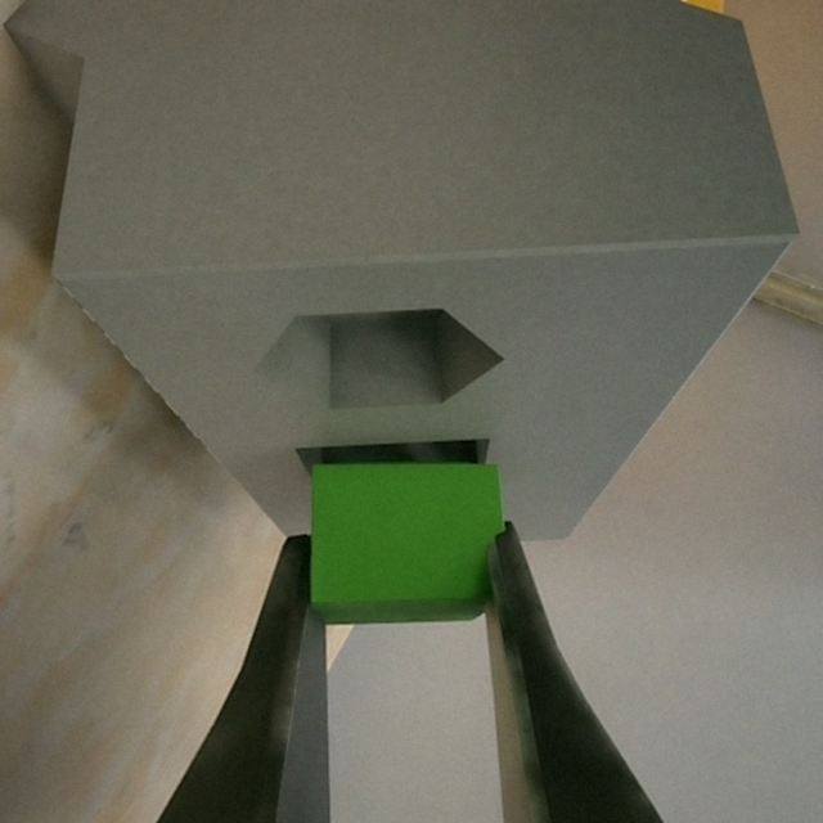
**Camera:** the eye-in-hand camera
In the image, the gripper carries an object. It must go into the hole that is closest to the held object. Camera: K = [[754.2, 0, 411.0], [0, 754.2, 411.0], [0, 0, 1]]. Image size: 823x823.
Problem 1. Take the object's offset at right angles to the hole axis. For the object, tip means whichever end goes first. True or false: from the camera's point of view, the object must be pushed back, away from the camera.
True
